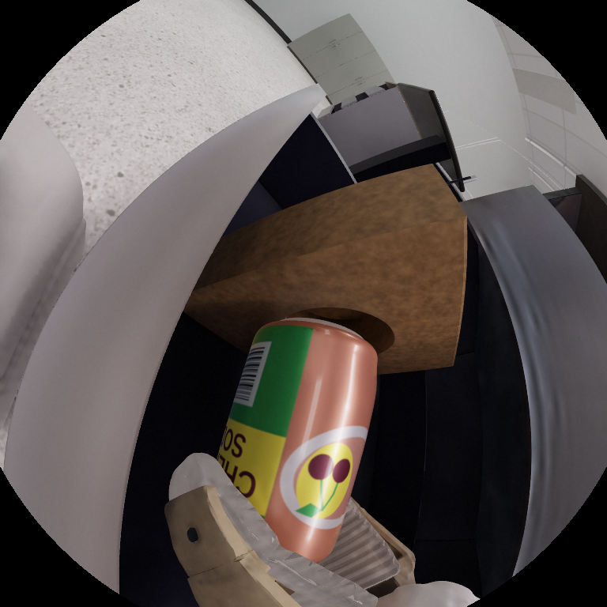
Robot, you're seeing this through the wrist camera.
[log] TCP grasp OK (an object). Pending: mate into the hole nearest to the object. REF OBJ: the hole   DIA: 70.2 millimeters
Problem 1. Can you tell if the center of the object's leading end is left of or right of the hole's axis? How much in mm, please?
left, 9 mm

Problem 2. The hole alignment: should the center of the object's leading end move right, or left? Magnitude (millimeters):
right, 9 mm

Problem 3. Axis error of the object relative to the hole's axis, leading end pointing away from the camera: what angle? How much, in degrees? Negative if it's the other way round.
-4

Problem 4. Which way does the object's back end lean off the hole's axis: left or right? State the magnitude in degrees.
left, 6°

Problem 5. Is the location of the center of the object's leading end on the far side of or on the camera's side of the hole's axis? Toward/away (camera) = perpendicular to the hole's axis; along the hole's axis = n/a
camera's side

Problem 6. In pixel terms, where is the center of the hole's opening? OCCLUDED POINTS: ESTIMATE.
(336, 339)

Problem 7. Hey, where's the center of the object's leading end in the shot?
(319, 339)

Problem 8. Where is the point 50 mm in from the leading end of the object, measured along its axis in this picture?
(297, 431)

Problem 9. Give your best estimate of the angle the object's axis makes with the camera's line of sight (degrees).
69°

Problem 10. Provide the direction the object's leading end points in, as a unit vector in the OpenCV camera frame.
[0.23, -0.85, 0.47]

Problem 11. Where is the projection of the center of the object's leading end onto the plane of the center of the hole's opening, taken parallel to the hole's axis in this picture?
(320, 328)
